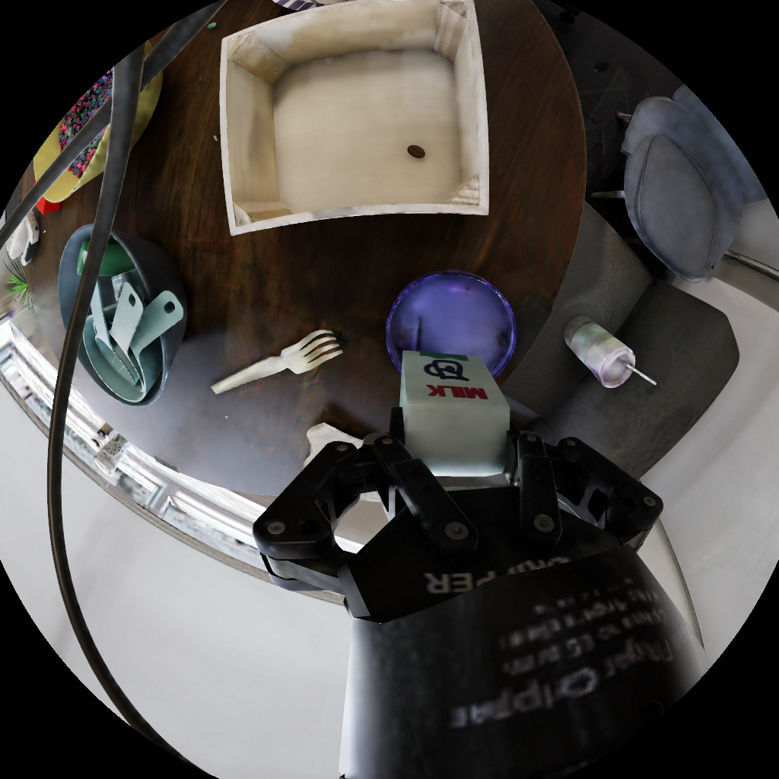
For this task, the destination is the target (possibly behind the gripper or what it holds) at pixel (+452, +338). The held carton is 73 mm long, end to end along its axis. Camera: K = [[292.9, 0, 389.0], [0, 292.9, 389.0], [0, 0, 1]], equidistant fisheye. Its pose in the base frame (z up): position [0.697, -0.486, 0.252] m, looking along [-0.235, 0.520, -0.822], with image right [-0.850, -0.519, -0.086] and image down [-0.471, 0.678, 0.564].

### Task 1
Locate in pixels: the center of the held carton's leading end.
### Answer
(438, 386)
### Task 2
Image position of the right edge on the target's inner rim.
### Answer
(515, 329)
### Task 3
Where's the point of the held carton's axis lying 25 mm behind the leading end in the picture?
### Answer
(443, 408)
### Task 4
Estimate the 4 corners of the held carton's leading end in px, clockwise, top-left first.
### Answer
(403, 349), (482, 355), (467, 418), (397, 414)
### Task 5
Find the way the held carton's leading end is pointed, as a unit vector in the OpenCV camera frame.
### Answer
[0.03, -0.54, 0.84]
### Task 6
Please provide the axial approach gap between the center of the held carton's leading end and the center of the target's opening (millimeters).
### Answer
26
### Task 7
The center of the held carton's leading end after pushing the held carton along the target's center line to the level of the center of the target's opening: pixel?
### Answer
(436, 367)
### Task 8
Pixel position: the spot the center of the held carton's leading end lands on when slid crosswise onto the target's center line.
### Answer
(456, 356)
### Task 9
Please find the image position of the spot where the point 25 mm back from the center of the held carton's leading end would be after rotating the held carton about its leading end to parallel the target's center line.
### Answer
(440, 409)
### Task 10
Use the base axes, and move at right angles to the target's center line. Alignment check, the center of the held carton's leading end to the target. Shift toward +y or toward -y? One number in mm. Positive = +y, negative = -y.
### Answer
-25
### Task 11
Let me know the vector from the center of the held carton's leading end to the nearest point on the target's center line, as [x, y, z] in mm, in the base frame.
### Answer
[4.2, -24.9, 0.0]
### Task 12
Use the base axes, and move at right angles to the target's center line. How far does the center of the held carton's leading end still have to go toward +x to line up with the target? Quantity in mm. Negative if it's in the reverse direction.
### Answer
4
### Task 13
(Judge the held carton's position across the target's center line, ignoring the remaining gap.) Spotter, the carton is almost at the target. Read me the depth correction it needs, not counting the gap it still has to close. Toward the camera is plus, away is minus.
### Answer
+21 mm
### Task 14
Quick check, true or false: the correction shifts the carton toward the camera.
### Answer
True
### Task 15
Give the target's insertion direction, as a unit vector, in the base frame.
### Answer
[0.00, 0.00, -1.00]
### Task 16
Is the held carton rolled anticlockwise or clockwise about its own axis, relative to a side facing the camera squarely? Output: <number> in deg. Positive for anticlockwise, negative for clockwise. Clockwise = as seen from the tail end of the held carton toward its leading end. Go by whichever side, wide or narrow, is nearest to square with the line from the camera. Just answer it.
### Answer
-18.8
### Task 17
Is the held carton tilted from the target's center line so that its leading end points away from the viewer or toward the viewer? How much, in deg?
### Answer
1.2° away
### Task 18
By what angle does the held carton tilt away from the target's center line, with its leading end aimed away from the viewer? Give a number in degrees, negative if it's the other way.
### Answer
1.2
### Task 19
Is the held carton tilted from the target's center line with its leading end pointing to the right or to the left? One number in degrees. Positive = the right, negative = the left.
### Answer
-3.8
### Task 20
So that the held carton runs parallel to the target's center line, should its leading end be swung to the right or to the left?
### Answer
Right
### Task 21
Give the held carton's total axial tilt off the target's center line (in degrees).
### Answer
4.0
